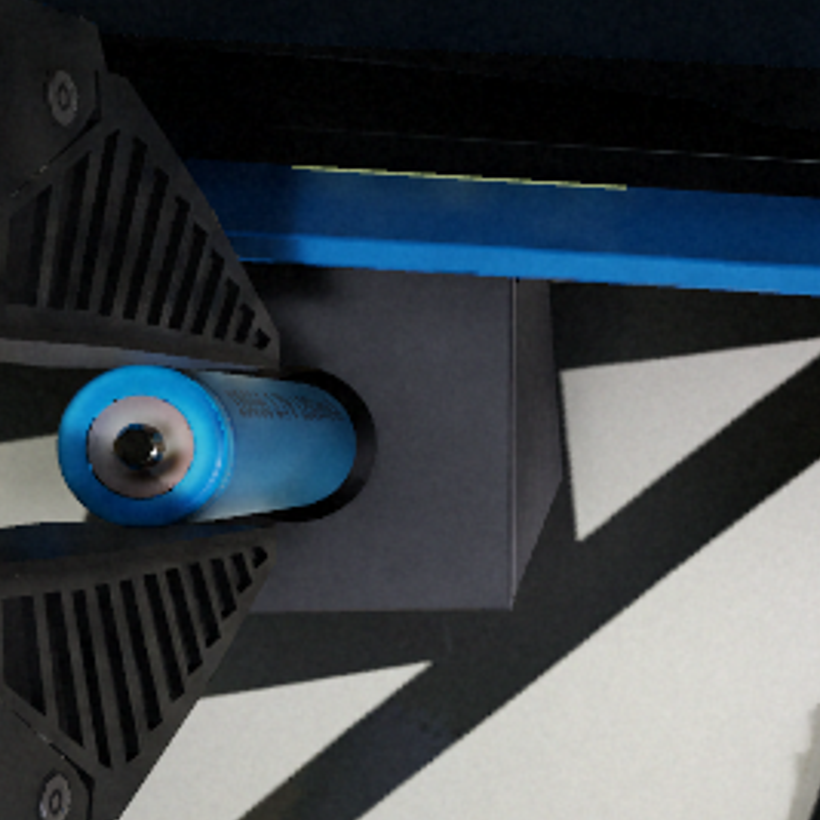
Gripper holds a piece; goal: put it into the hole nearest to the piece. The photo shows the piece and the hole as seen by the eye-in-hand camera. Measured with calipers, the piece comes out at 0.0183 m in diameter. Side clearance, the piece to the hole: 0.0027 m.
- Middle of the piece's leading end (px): x=293, y=444
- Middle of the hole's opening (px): x=294, y=444
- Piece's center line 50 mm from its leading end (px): x=188, y=445
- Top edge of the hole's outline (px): x=294, y=365
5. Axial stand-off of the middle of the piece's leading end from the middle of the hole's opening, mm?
Hard to tell when looking along the axis: roughly 0 to 20 mm. A look from the side would settle it.
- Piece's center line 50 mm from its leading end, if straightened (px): x=234, y=443
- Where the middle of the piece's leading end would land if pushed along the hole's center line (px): x=297, y=444
